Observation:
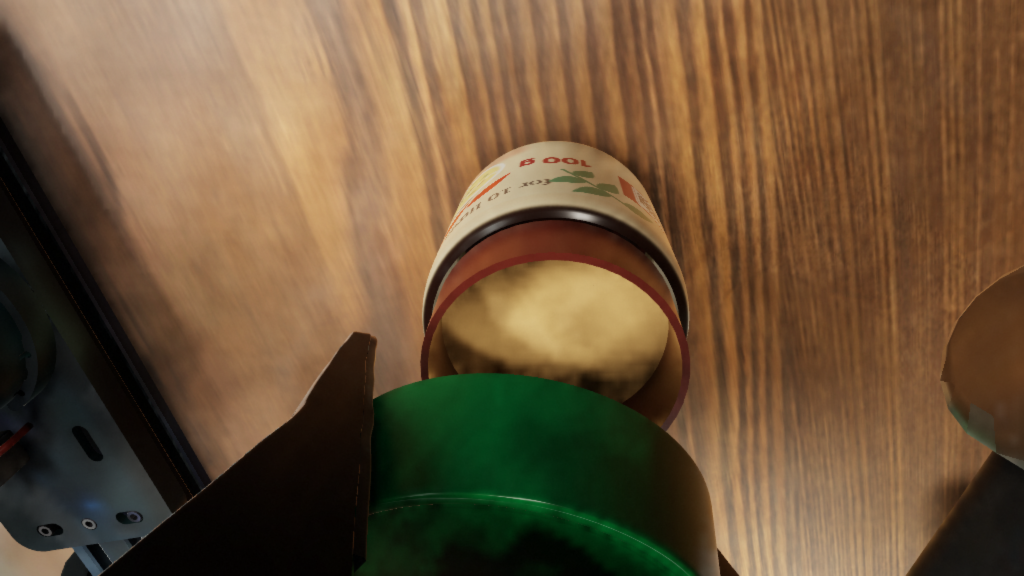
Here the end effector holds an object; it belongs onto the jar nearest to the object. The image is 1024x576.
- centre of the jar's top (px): [553, 375]
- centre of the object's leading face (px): [511, 514]
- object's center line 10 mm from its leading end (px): [504, 567]
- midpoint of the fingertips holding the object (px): [503, 431]
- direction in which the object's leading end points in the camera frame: [0.11, -0.59, 0.80]
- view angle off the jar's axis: 34°
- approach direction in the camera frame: [0.06, -0.44, 0.89]
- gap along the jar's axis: 36 mm
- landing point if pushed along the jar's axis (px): [521, 391]
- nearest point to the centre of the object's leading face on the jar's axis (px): [552, 496]
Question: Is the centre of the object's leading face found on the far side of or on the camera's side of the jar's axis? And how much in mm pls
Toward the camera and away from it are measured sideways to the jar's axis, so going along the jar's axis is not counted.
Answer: 5 mm to the far side
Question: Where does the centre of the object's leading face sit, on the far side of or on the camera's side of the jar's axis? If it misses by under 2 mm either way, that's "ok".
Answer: far side
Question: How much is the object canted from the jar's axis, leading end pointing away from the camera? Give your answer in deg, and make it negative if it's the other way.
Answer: -10
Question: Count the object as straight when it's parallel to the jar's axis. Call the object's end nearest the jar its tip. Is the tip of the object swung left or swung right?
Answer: It's swung right.
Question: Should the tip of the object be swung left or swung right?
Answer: It should be swung left.
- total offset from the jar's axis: 8 mm
